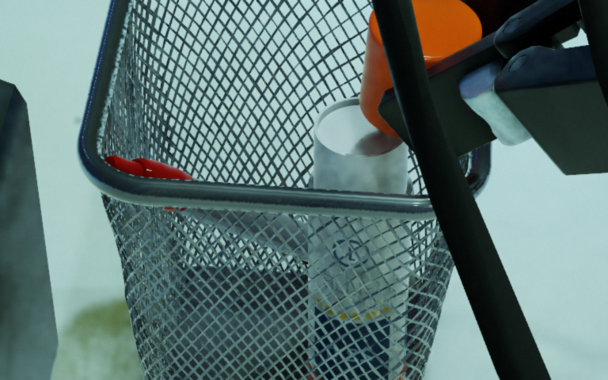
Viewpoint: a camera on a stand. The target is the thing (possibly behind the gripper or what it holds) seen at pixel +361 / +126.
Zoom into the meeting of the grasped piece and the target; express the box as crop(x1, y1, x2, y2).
crop(190, 0, 560, 370)
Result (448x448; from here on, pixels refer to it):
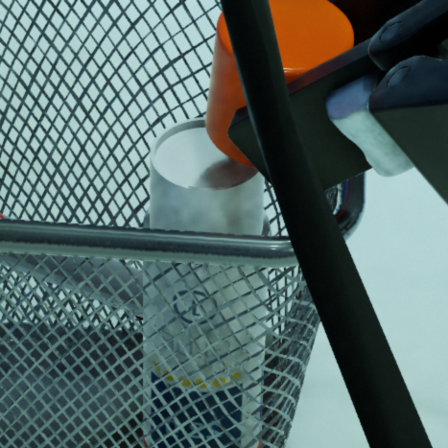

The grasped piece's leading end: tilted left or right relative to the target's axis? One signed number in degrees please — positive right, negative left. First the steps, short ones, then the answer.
Leading end at (272, 126)
20 mm back along its center line: (283, 48)
If it were straight, that would be at (276, 47)
The difference has a component of 6.6 px right
At about 5.16 px/mm, that's 6.6 / 5.16 = 1.3 mm
Its tail end leans asin(1.3 / 20) = 4° that way, so its leading end points left
=> -4

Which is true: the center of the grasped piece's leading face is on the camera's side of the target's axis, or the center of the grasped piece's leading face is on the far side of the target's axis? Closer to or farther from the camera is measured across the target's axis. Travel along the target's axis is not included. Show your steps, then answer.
Leading end at (272, 126), target at (207, 153)
Gap along the axis ≈ 13.2 mm
Pushed straight on, it lands at (270, 177)
Its miss has a component of 21.9 px towards the camera
Scale that way ≈ 3.16 px/mm
Offset = 21.9 / 3.16 = 6.9 mm
=> camera's side

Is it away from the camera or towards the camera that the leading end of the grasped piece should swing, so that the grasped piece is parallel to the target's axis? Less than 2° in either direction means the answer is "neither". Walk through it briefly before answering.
If it were straight, the grasped piece would be seen about 51° from end-on
It's seen about 50° from end-on
Its tail end leans 51 - 50 = 1° towards the camera, so its leading end points away from the camera
=> neither
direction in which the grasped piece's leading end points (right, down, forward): [-0.07, 0.73, 0.68]
